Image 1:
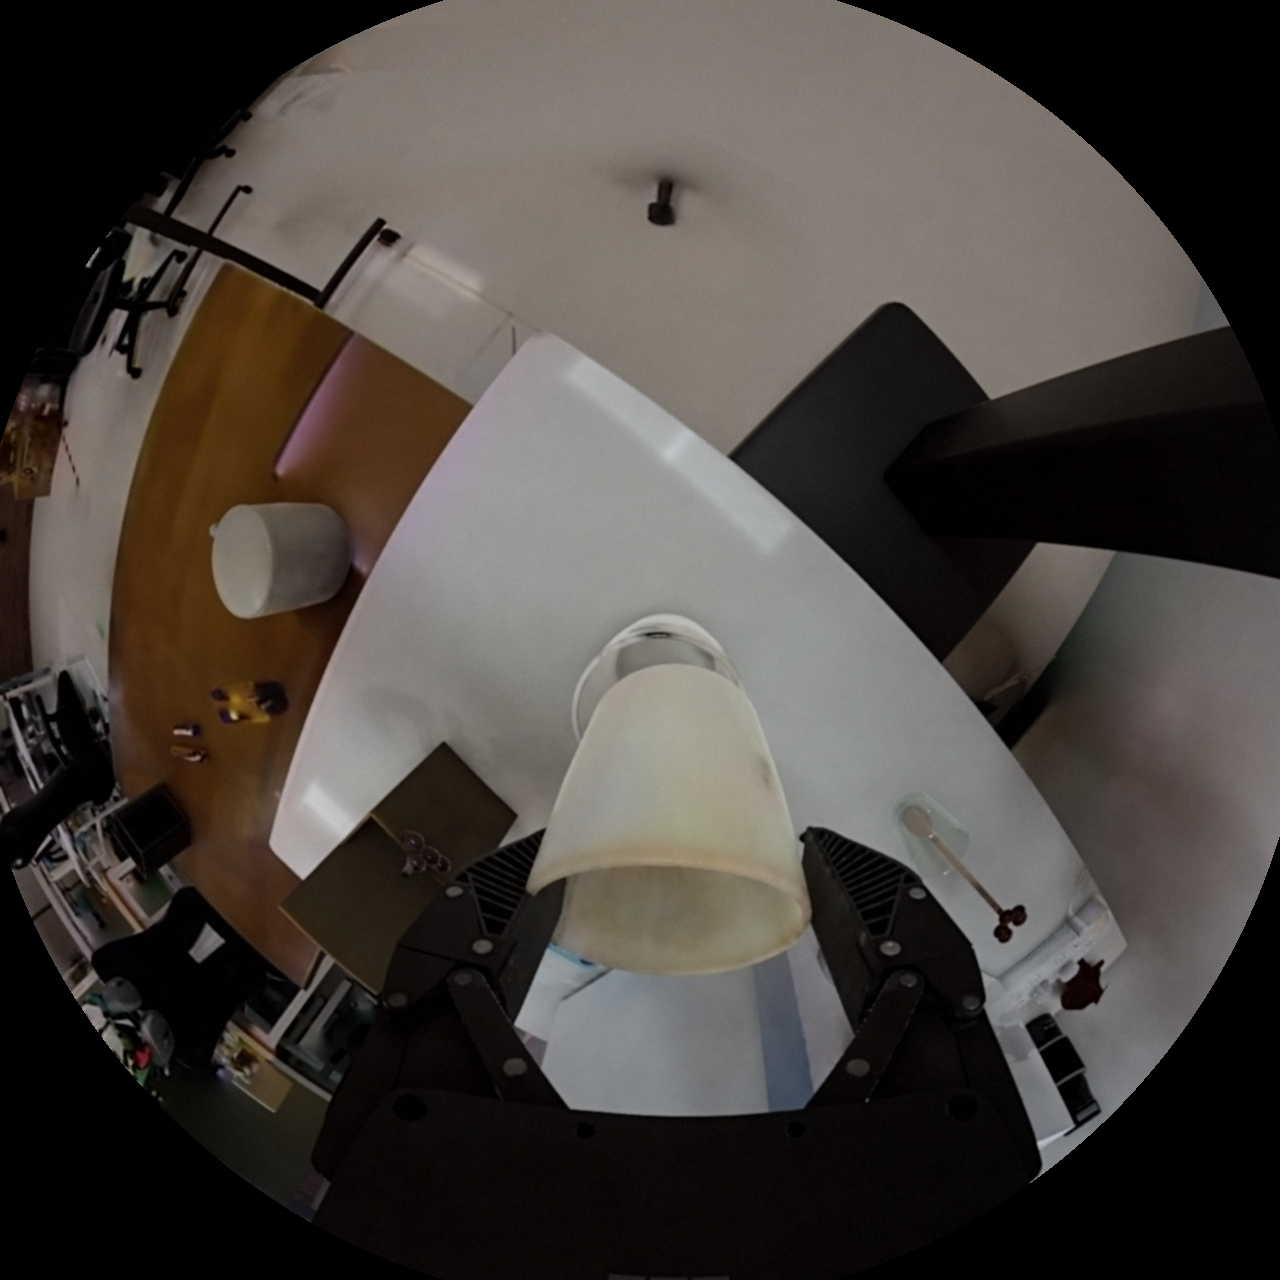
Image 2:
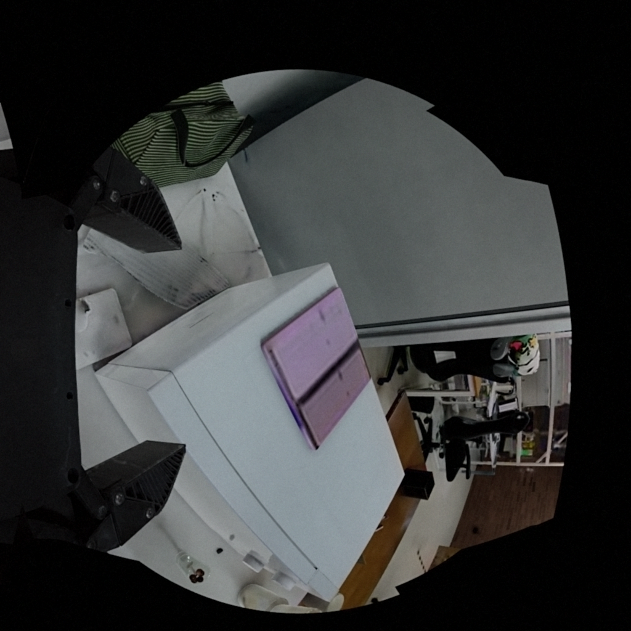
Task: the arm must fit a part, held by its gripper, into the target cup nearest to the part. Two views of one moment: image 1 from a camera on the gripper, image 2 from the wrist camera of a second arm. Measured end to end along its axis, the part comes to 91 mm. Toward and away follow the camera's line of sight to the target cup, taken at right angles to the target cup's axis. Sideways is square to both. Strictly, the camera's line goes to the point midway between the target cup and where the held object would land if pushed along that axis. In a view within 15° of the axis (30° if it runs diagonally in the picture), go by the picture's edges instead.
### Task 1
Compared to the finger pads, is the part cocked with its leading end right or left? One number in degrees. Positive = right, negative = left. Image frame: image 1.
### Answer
1
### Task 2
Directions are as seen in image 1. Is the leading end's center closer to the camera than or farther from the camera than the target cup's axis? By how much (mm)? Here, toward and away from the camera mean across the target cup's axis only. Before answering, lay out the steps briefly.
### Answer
Image 1: leading end at (675, 727), target cup at (660, 721)
Image 2: leading end at (278, 617), target cup at (276, 612)
Let g be the gap along the axis, d the offset away from image 1's camera, and s the offset to the right in image 1
s ≈ 6.7 mm
In image 1 it looks 1.9 mm out along the axis: 0.39 g + 0.92 d - 0.04 s = 1.9
In image 2 it looks 10.9 mm out along the axis: 0.84 g - 0.31 d - 0.44 s = 10.9
Solving: g = 15.0 mm, d = -4.0 mm
Answer: 4.0 mm closer
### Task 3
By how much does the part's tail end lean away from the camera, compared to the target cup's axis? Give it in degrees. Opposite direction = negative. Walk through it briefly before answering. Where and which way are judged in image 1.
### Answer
If it were straight, the part would be seen about 24° from end-on
It's seen about 41° from end-on
Its tail end leans 41 - 24 = 17° farther from the camera, so its leading end points closer to the camera
Answer: 17
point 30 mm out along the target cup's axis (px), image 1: (657, 751)
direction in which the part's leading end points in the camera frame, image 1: [0.09, -0.50, 0.86]
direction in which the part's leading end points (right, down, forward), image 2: [-0.80, 0.36, 0.49]
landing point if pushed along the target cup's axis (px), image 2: (273, 614)
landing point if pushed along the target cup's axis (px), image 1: (675, 714)
